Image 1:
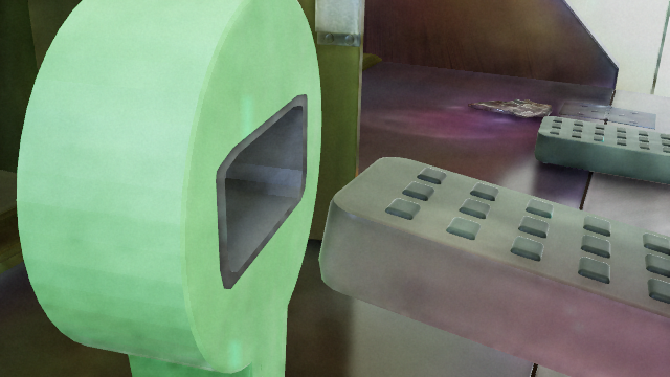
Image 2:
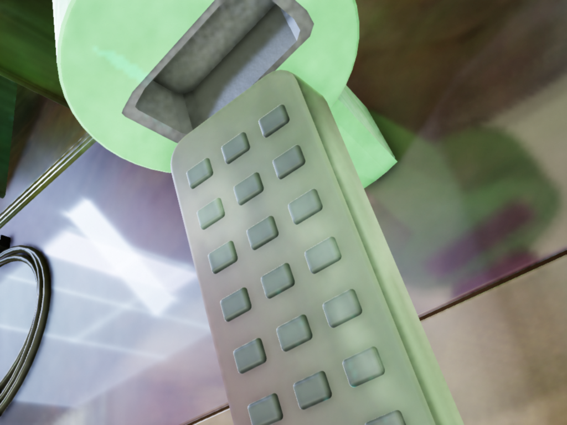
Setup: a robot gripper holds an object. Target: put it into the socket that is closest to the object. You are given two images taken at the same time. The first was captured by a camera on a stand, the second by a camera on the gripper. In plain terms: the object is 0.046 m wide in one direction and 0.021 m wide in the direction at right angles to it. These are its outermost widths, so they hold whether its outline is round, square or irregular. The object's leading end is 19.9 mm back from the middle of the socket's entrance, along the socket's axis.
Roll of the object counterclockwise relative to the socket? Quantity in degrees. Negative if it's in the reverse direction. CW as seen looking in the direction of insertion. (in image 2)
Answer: -4
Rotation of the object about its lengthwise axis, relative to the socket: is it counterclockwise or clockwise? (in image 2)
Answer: Clockwise
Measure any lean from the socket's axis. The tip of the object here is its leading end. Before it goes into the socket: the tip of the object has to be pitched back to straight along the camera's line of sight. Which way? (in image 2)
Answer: Away from the lens
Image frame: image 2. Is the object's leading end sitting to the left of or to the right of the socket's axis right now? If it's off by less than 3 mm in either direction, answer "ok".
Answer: ok
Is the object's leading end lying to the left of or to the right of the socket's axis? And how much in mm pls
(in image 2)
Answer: Right, 2.0 mm
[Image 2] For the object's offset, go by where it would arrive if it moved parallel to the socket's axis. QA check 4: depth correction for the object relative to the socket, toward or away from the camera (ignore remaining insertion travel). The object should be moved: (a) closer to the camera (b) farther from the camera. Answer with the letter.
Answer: a
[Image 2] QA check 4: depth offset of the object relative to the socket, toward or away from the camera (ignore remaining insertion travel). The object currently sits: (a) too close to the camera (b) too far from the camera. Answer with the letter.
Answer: b
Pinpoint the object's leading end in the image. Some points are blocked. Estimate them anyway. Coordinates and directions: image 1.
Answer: [349, 209]
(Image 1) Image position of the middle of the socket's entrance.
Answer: [269, 180]
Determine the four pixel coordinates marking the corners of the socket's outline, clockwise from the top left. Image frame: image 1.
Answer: [224, 165], [302, 98], [302, 191], [228, 282]
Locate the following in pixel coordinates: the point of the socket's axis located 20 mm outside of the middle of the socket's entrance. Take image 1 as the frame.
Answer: [351, 191]
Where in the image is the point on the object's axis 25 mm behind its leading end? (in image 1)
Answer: [451, 243]
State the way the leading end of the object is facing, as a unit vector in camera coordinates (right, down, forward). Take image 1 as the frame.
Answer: [-0.92, -0.29, 0.27]
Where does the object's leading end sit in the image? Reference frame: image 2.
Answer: [243, 117]
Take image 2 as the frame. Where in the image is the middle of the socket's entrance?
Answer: [217, 68]
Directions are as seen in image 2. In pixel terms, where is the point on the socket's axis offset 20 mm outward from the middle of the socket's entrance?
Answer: [232, 110]
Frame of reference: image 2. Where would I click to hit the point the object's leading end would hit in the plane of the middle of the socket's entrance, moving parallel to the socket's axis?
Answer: [228, 76]
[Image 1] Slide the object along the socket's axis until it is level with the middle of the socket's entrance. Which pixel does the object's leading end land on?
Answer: [269, 199]
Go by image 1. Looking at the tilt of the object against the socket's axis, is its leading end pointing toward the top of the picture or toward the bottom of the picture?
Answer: Up
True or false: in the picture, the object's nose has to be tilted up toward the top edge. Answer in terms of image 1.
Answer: False
